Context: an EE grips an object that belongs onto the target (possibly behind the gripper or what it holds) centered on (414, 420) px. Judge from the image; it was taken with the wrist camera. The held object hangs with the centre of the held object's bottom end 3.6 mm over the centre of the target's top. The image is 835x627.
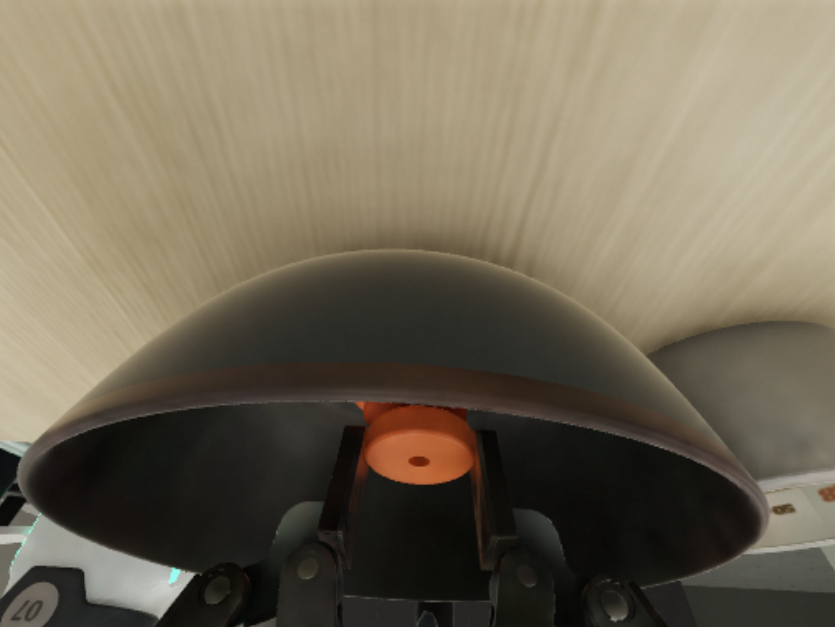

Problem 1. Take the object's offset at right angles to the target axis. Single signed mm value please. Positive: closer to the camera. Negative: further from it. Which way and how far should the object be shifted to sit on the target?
2.7
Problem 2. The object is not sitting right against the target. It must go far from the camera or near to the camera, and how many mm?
Near to the camera, by 2.7 mm.
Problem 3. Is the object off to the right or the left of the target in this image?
The right
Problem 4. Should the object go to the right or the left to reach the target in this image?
The left
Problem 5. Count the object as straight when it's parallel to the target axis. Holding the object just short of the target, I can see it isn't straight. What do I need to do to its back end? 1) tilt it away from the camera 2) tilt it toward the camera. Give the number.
1
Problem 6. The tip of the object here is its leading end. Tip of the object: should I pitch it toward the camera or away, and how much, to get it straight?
Toward, 3.9°
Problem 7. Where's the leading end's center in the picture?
[420, 434]
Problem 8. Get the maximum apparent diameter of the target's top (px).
103 px
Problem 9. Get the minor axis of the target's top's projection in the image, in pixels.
50 px
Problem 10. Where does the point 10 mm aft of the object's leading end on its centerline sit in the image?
[419, 461]
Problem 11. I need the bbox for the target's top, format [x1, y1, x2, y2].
[363, 392, 465, 443]
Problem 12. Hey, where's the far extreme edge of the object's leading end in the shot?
[418, 459]
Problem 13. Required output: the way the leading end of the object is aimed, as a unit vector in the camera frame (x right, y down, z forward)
[0.04, -0.67, 0.74]
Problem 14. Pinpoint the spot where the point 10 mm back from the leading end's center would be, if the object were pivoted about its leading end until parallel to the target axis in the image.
[419, 462]
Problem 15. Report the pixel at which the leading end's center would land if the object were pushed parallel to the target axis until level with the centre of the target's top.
[420, 424]
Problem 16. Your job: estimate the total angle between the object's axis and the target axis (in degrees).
3.9 degrees
